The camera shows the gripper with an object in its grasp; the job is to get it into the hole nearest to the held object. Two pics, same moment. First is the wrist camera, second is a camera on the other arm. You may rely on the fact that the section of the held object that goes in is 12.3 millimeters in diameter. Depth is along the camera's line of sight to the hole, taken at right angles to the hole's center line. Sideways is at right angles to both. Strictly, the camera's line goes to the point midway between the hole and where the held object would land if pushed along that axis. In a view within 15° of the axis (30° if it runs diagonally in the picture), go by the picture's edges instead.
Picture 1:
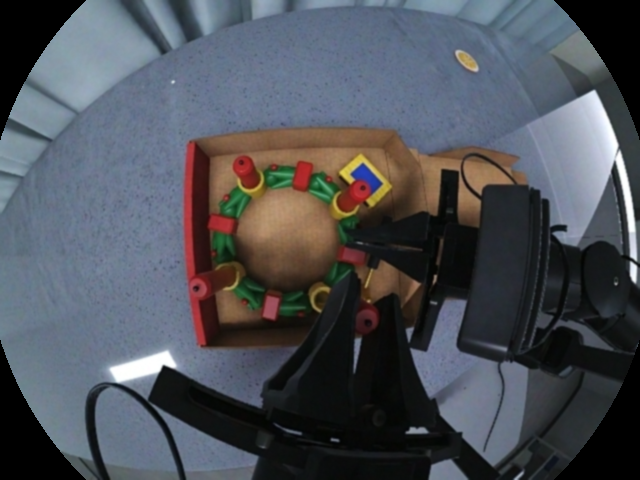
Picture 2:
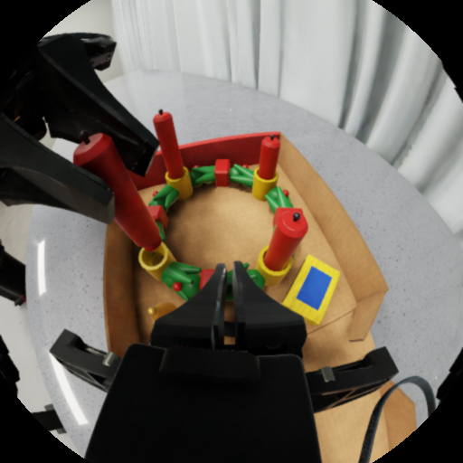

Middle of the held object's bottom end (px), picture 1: (336, 293)
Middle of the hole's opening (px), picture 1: (324, 299)
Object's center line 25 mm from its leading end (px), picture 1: (344, 300)
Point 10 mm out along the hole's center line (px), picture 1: (326, 302)
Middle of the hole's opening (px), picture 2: (153, 254)
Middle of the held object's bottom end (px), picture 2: (153, 243)
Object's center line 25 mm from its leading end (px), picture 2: (135, 219)
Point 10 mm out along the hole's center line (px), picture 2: (147, 248)
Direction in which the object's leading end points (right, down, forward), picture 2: [0.01, 0.51, 0.86]
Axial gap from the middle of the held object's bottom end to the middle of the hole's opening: 24.7 mm
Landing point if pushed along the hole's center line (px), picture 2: (165, 259)
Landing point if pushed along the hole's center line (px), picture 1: (331, 288)

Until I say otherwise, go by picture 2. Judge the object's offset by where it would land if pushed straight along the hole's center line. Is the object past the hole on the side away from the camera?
No

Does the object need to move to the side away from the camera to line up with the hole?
Yes

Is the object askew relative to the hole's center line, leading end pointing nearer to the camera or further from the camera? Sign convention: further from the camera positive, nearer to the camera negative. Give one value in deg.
1

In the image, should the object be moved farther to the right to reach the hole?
No
